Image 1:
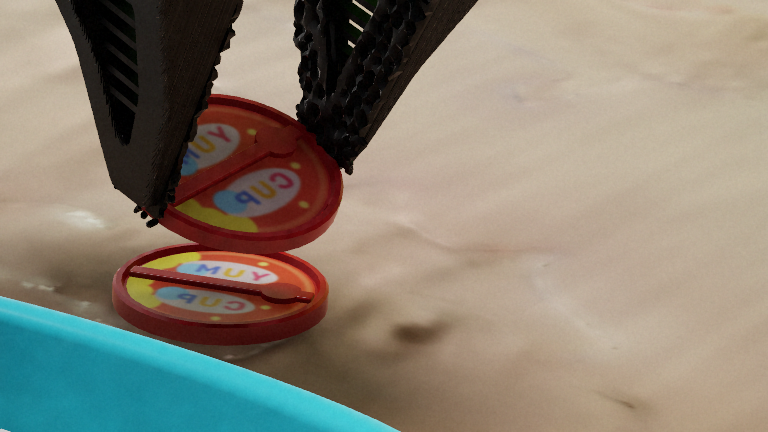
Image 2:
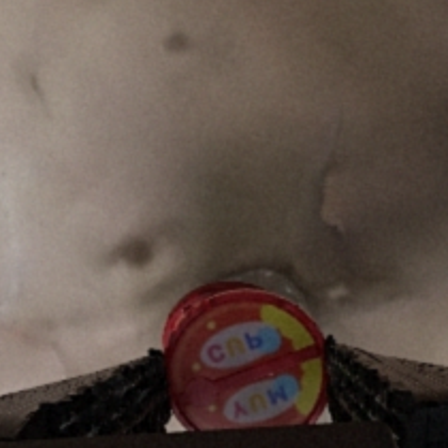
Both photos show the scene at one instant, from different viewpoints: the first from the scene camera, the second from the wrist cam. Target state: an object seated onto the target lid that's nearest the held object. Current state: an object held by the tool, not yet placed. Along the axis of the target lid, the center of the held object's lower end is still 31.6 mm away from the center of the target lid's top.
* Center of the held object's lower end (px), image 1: [229, 177]
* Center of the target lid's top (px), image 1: [221, 281]
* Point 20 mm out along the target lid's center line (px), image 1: [224, 200]
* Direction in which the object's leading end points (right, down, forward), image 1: [-0.26, 0.75, 0.61]
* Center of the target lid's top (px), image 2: [231, 347]
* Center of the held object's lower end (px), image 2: [247, 371]
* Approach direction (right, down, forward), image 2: [-0.01, -0.55, 0.83]
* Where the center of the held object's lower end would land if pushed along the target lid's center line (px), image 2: [249, 314]
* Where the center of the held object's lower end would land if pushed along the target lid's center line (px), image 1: [225, 309]

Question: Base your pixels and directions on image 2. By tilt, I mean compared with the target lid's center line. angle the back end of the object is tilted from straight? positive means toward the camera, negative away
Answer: +21°

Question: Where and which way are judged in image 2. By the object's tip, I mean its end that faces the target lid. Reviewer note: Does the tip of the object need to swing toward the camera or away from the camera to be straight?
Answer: The tip needs to swing 21° toward the camera.

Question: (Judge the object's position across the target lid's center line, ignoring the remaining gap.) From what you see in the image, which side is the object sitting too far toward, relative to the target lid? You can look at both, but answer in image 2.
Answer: The right

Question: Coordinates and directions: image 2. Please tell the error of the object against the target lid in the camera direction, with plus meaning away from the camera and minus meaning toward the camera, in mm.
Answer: -14.7 mm

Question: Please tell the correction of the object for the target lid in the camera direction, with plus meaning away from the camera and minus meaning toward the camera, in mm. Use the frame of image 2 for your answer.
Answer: +14.7 mm

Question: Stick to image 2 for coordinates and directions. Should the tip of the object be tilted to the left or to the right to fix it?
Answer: The tip should be tilted to the left.

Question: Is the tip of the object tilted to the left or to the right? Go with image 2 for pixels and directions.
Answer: The tip is tilted to the right.
